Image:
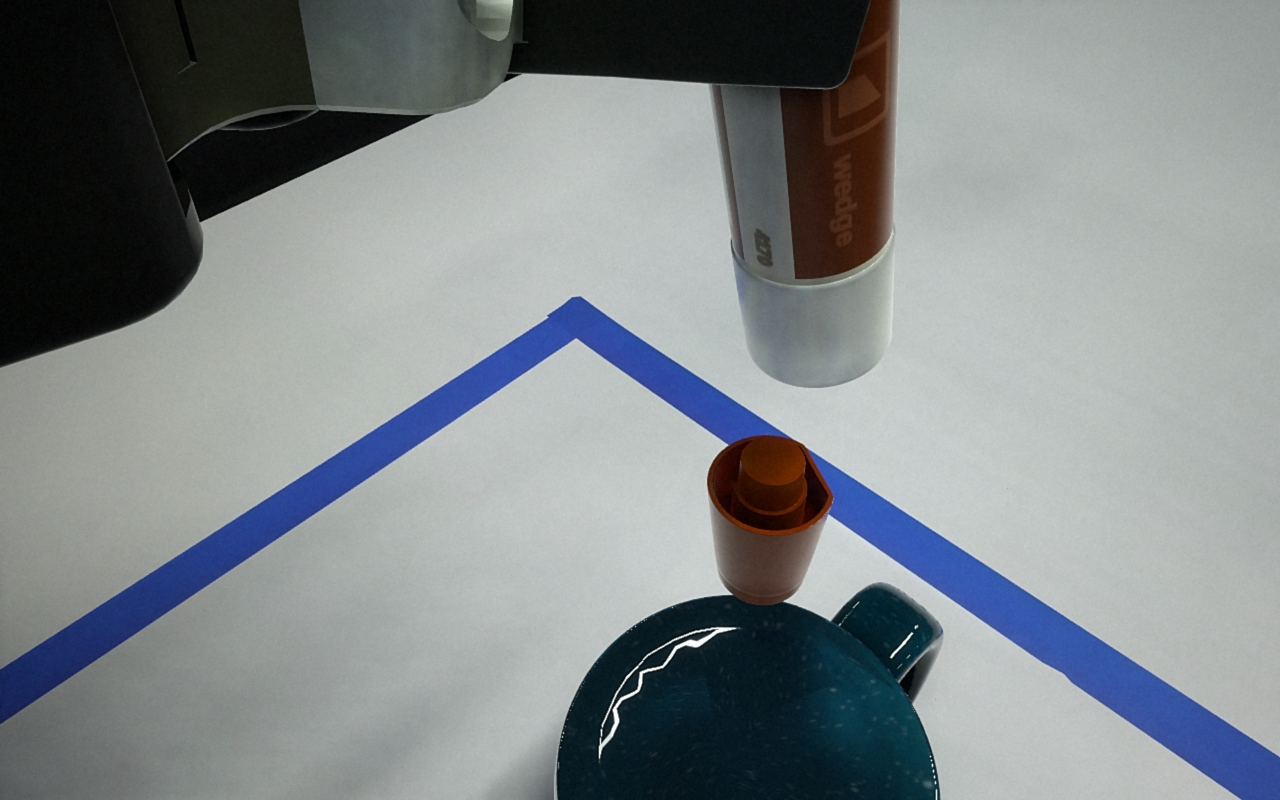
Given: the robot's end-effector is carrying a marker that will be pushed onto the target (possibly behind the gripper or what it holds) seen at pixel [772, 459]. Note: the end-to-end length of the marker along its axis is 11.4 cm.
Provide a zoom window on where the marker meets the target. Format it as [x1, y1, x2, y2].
[550, 50, 1090, 590]
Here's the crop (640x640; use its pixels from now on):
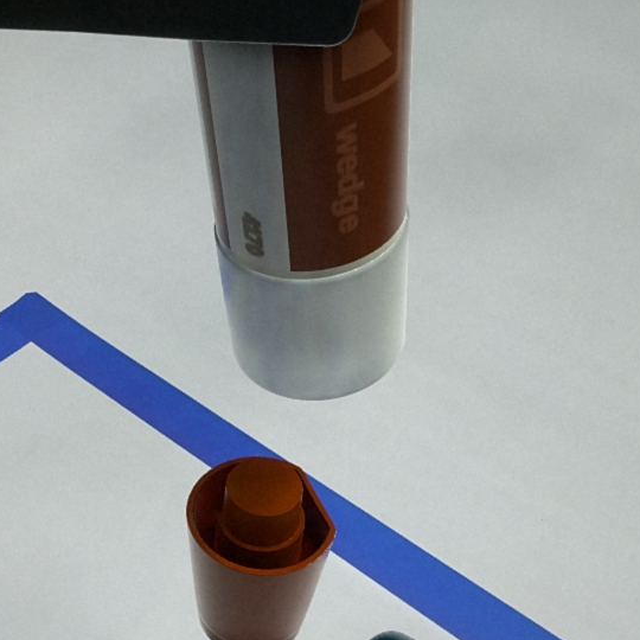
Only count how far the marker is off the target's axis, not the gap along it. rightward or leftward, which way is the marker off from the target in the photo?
rightward
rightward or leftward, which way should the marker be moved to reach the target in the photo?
leftward
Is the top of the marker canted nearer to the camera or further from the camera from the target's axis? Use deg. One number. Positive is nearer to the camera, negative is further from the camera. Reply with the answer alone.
5
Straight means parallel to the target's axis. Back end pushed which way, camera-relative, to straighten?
Away from the camera.
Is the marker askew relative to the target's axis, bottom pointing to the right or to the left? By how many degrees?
right, 8 deg
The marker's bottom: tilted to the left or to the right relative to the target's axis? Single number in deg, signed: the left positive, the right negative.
-8
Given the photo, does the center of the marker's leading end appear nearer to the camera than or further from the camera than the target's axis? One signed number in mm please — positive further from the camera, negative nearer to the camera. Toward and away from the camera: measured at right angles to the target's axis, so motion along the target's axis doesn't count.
1.9
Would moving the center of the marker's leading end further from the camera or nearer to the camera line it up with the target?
nearer
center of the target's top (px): (264, 485)
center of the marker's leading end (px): (316, 337)
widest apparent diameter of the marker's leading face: 174 px
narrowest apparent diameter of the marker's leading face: 123 px
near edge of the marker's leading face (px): (310, 402)
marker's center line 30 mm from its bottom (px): (301, 87)
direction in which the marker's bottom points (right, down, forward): [0.20, 0.63, 0.75]
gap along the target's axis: 23.0 mm
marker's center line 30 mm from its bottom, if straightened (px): (356, 70)
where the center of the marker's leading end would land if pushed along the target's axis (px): (295, 478)
